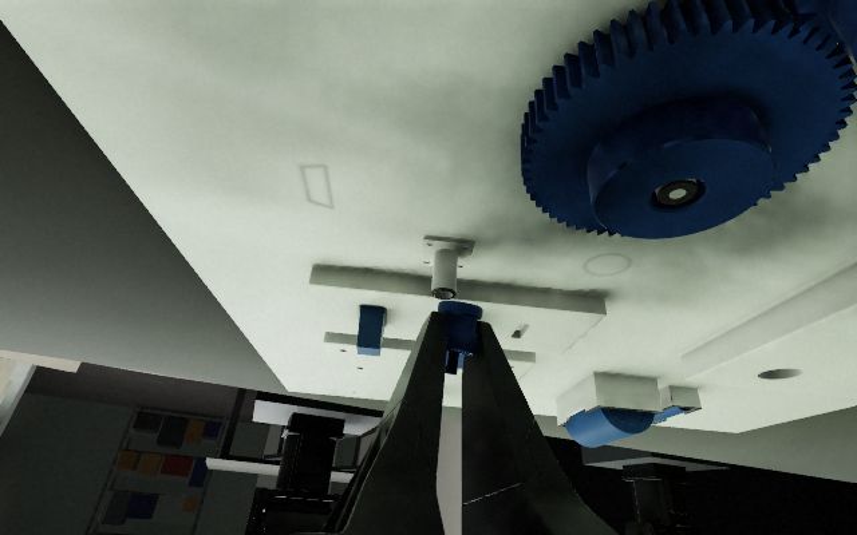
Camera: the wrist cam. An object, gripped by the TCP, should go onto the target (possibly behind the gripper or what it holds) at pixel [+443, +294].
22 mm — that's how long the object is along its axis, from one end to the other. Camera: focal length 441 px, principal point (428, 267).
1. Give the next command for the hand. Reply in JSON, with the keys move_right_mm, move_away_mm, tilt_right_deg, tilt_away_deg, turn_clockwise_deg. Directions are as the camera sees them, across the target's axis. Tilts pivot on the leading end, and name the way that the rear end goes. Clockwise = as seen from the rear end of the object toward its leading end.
{"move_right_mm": -5.9, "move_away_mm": 0.0, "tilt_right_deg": 6, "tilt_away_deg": -15, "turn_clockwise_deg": 0}
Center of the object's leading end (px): (460, 305)
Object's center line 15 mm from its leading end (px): (454, 351)
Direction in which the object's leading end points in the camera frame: [0.16, -0.96, 0.24]
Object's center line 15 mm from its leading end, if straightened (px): (459, 349)
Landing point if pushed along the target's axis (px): (461, 295)
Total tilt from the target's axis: 16°
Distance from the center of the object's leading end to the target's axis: 6 mm
